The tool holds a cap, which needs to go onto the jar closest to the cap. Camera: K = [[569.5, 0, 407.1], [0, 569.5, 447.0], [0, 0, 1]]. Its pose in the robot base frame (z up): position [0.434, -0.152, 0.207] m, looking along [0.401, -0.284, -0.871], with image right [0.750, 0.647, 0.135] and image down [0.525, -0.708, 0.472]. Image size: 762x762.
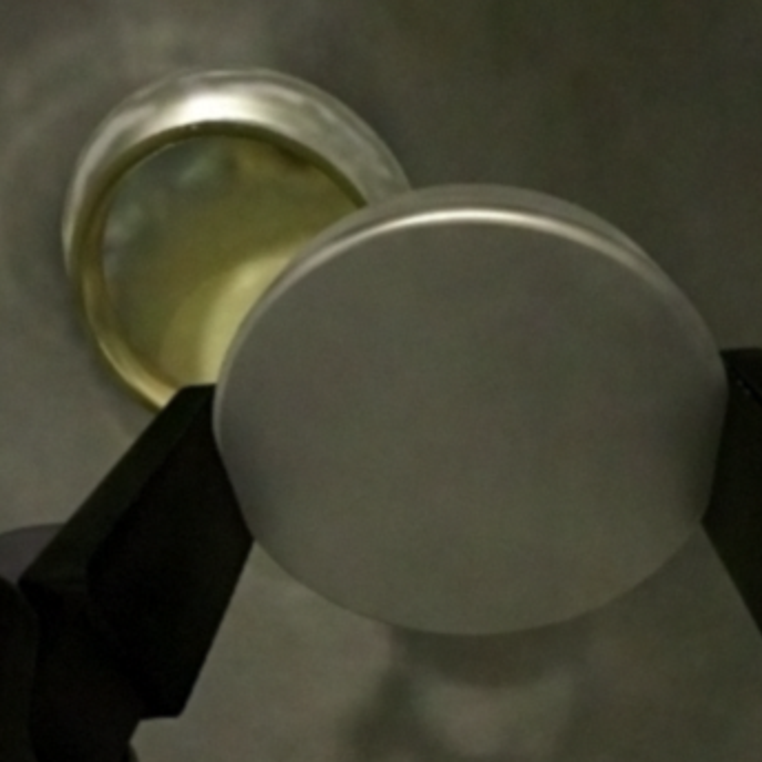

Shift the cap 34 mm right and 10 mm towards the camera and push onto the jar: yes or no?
No. That move goes the wrong way. Tilt the cap's tail end 12.2 degrees right and 5.8 degrees towards the camera, pivoting on its leading end. Shift the cap 34 mm left and 10 mm towards the camera. Then guide it straight on.

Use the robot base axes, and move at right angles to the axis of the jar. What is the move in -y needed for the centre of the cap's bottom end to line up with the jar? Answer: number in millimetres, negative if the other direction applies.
15

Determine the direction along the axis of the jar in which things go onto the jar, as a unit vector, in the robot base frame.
[0.00, 0.00, -1.00]

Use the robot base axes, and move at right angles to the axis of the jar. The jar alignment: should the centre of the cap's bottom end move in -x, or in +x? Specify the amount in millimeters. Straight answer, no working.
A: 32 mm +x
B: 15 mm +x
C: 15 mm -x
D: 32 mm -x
D

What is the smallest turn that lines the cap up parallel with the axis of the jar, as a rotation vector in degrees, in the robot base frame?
[-12, 5, 0]

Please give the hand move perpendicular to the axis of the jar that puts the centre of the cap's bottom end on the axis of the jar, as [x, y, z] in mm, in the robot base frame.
[-31.7, -15.5, 0.0]
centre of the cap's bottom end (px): [461, 422]
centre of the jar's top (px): [241, 304]
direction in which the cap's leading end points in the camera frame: [0.08, -0.56, 0.82]
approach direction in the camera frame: [-0.13, -0.47, 0.87]
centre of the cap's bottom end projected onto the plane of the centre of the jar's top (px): [421, 343]
